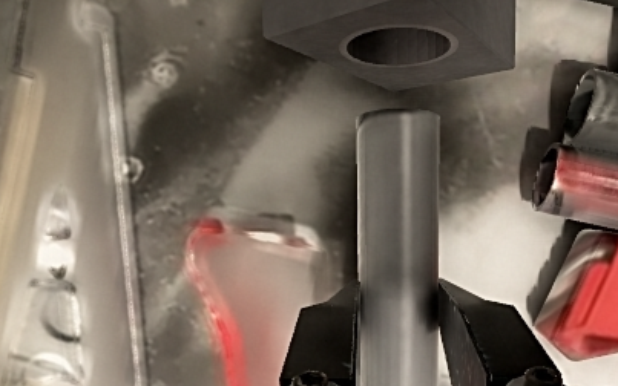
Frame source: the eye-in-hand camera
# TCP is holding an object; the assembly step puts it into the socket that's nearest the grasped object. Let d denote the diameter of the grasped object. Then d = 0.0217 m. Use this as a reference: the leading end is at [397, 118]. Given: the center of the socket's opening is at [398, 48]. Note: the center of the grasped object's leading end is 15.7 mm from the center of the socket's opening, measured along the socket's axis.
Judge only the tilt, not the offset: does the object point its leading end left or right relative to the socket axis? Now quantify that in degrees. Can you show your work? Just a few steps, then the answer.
Leading end at [397, 118]
50 mm back along its center line: [398, 305]
If it were straight, that would be at [399, 304]
The difference has a component of 1.4 px left
At about 3.64 px/mm, that's 1.4 / 3.64 = 0.4 mm
Its back end leans asin(0.4 / 50) = 0° that way
Final answer: 0°
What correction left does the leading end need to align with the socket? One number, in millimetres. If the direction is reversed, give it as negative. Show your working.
Leading end at [397, 118], socket at [398, 48]
Gap along the axis ≈ 15.7 mm
Pushed straight in, it lands at [397, 57]
Its miss has a component of 1.1 px left
Scale that way ≈ 3.94 px/mm
Offset = 1.1 / 3.94 = 0.3 mm
Final answer: -0.3
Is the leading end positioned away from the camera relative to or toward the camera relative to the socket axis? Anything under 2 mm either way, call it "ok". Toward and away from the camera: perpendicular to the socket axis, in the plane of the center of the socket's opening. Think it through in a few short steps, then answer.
Leading end at [397, 118], socket at [398, 48]
Gap along the axis ≈ 15.7 mm
Pushed straight in, it lands at [397, 57]
Its miss has a component of 8.6 px away from the camera
Scale that way ≈ 1.37 px/mm
Offset = 8.6 / 1.37 = 6.3 mm
Final answer: Away
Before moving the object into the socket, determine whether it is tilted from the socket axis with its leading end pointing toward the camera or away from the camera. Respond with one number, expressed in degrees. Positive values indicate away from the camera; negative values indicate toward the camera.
1
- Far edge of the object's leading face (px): [398, 127]
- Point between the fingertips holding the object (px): [397, 287]
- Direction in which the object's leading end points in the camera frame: [-0.01, -1.00, -0.09]
